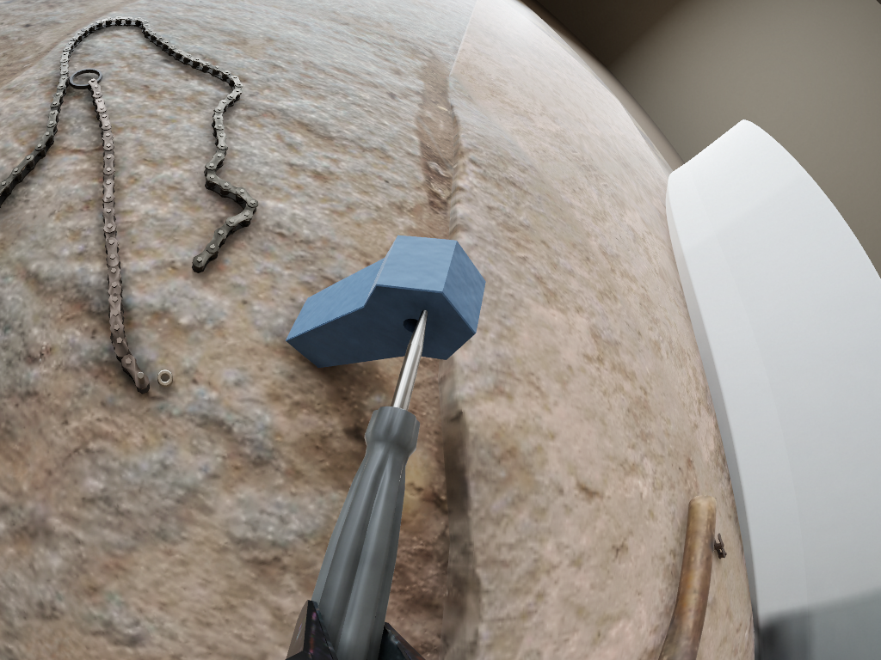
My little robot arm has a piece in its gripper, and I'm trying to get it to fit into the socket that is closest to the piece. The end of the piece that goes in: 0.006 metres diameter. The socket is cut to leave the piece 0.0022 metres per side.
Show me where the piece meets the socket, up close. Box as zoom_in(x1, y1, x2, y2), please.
zoom_in(360, 270, 500, 410)
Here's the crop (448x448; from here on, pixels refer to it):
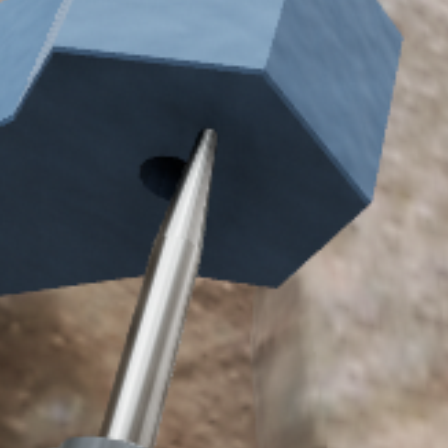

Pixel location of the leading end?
[208, 133]

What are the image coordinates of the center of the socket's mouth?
[174, 180]

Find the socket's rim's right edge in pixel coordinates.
[209, 191]

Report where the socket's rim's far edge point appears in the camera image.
[168, 200]

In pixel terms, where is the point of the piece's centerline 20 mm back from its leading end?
[178, 247]

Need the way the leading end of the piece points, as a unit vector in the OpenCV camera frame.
[0.16, -0.71, 0.68]

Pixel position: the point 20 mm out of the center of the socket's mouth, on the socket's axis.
[137, 297]

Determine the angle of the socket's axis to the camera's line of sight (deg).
54

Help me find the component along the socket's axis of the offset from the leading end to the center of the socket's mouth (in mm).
1

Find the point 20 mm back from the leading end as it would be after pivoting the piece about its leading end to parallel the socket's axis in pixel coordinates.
[171, 257]

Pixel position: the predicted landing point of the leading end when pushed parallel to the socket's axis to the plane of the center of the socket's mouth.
[211, 126]

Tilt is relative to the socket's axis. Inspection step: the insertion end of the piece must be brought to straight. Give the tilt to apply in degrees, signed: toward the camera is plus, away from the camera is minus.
6°

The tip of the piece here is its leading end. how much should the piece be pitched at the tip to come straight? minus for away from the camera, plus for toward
+6°

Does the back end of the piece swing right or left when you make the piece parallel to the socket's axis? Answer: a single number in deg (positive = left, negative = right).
1

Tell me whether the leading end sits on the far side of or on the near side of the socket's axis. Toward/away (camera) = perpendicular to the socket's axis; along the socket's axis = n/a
Near side

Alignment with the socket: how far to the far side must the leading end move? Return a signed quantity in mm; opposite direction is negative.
14
